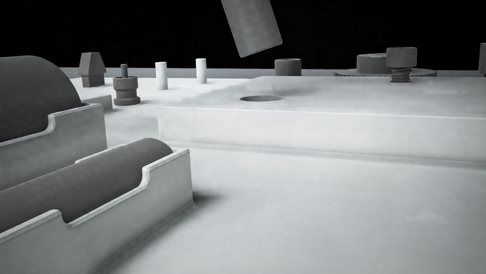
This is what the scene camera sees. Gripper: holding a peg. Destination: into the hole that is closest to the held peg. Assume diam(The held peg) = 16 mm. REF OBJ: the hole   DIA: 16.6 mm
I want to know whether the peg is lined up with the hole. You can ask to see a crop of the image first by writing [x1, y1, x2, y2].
[190, 0, 360, 170]
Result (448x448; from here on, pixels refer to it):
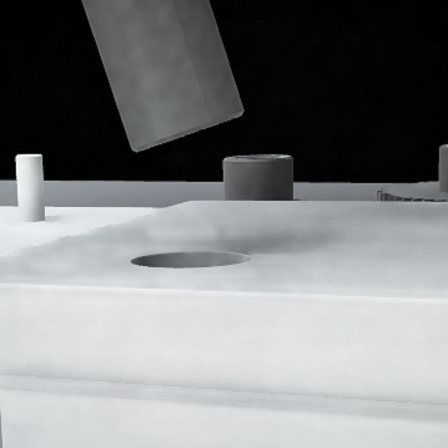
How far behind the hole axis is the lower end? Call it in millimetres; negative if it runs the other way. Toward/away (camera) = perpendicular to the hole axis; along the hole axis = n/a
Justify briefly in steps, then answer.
Lower end at [188, 133], hole at [191, 258]
Gap along the axis ≈ 17.3 mm
Pushed straight in, it lands at [192, 261]
Its miss has a component of 2.5 px toward the viewer
Scale that way ≈ 1.02 px/mm
Offset = 2.5 / 1.02 = 2.5 mm
Answer: -2.5
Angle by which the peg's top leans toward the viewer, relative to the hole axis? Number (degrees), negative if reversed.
-3
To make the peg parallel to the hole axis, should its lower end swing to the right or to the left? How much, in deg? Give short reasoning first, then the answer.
Lower end at [188, 133]
10 mm back along its center line: [165, 61]
If it were straight, that would be at [187, 57]
The difference has a component of 21.7 px to the left
At about 7.46 px/mm, that's 21.7 / 7.46 = 2.9 mm
Its top leans asin(2.9 / 10) = 17° that way, so its lower end points to the right
Answer: 17° left
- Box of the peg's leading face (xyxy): [133, 114, 244, 153]
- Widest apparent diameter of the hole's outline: 119 px
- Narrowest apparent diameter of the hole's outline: 17 px
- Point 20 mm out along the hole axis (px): [187, 113]
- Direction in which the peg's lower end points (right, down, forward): [0.32, 0.93, 0.16]
